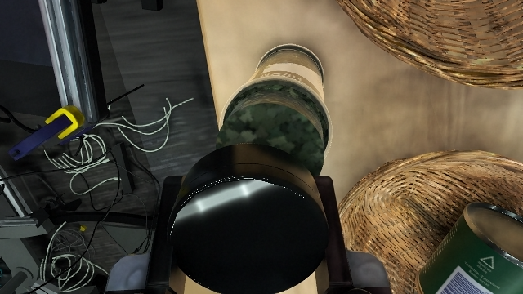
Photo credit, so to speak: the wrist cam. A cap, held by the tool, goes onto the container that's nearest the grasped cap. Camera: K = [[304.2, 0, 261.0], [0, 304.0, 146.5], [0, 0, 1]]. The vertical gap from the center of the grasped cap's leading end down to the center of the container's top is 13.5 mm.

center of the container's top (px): (268, 155)
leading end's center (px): (249, 204)
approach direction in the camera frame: [0.15, -0.44, 0.89]
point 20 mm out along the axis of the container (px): (260, 184)
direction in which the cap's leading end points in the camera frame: [-0.01, -0.45, 0.90]
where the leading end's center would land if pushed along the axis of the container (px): (255, 184)

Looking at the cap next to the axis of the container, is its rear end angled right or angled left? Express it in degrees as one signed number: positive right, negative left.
9

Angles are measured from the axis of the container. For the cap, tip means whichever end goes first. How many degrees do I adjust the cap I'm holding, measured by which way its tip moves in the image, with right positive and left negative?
9°

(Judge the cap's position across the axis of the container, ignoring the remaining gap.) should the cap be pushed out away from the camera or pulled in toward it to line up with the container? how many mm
pulled in toward the camera, 14 mm

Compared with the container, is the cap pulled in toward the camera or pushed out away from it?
Pushed out

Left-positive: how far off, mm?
2 mm
